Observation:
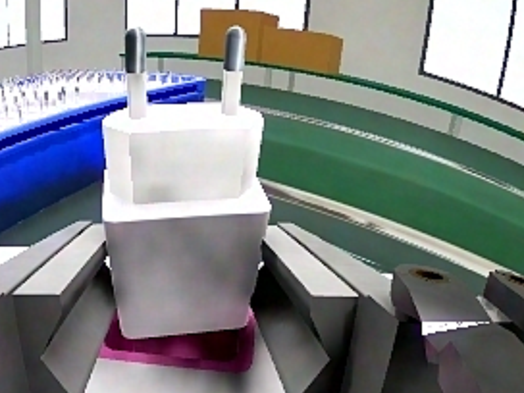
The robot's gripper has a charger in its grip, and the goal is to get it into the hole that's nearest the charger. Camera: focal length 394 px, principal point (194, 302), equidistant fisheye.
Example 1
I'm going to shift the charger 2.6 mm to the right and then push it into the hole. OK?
Not yet. That move goes the wrong way. Swing the charger's rear end 6° to the left and 7° nearer to the camera, pivoting on its leading end. Turn it 16° clockwise, as seen from its rear end. Shift the charger 2.6 mm to the left. Then guide it straight in.

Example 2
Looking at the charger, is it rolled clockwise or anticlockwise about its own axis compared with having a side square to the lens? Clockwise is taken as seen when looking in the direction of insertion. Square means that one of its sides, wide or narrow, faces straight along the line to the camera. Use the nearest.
Anticlockwise

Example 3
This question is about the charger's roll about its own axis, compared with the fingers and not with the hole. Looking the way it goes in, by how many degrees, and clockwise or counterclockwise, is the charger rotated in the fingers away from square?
It's rotated 8° counterclockwise away from square.

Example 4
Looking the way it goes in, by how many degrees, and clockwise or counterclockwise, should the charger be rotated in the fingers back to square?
It should be rotated 8° clockwise back to square.

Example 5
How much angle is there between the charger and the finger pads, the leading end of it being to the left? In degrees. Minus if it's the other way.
0
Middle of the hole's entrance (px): (174, 314)
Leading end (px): (181, 302)
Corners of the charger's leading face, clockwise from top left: (119, 279), (232, 269), (249, 328), (122, 341)
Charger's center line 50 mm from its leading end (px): (183, 156)
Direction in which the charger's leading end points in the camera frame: [-0.03, 0.65, 0.76]
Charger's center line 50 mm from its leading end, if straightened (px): (164, 174)
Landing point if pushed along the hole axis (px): (182, 313)
